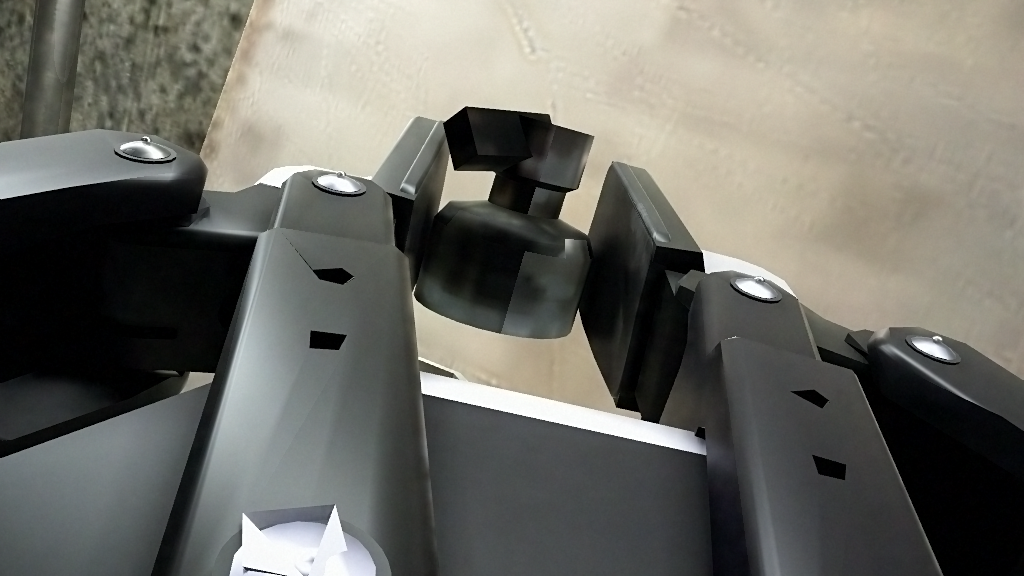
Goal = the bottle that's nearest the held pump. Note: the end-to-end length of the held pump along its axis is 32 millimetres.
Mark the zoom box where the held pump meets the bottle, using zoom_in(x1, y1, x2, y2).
zoom_in(200, 0, 720, 520)
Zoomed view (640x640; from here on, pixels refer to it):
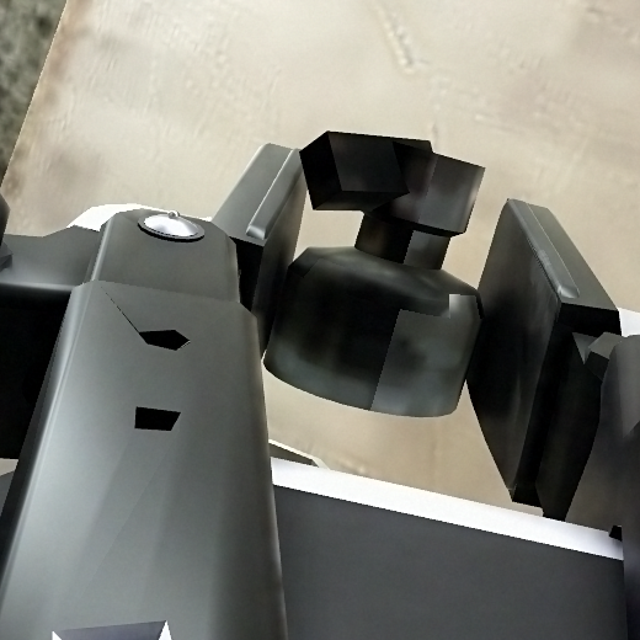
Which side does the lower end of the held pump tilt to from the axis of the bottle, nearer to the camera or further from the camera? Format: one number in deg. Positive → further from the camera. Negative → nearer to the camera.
-1
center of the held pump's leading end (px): (360, 386)
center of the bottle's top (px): (266, 463)
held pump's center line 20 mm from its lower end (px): (405, 234)
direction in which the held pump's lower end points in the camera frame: [-0.28, 0.94, 0.18]
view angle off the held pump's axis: 78 deg
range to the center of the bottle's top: 12.9 cm
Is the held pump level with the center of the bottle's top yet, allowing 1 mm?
no
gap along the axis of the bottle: 13.0 mm
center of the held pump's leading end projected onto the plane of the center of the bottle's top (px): (332, 481)
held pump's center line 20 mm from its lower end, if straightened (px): (404, 233)
